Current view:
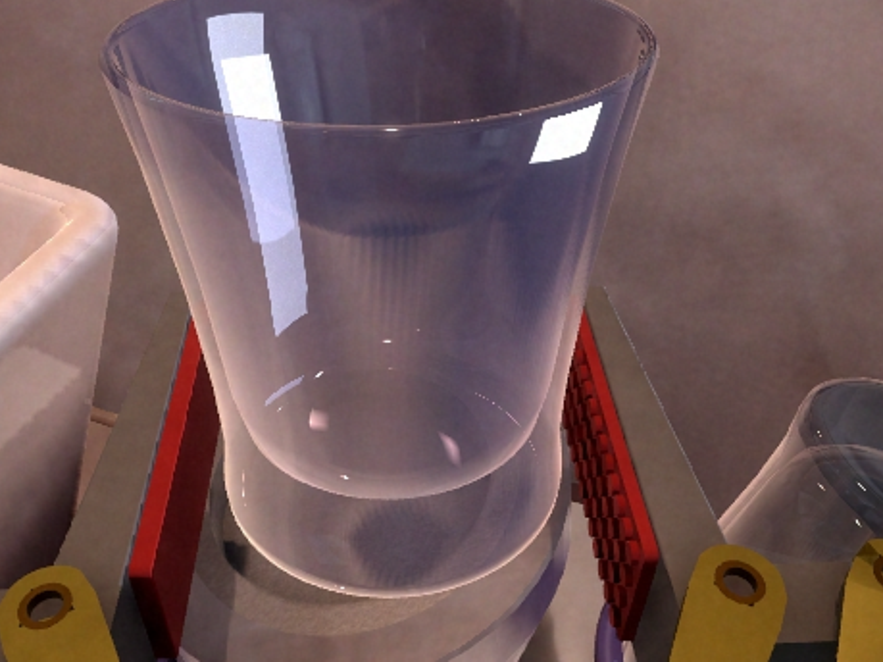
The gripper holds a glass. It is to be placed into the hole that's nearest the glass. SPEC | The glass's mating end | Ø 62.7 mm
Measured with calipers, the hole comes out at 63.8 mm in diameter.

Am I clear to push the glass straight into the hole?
Not yet. Swing the glass's back end 9° left and 6° closer to the camera, pivoting on its leading end. Shift the glass 9.2 mm left and 20.3 mm farther from the camera. Then slide it straight in.
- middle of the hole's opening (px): (349, 472)
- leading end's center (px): (393, 466)
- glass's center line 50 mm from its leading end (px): (388, 238)
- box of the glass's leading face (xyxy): [229, 367, 555, 603]
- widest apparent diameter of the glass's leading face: 327 px
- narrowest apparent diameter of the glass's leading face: 235 px
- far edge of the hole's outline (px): (324, 375)
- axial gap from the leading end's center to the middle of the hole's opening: 23.3 mm
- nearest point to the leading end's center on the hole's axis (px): (328, 404)
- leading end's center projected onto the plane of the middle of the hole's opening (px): (410, 534)
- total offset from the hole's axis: 22.3 mm
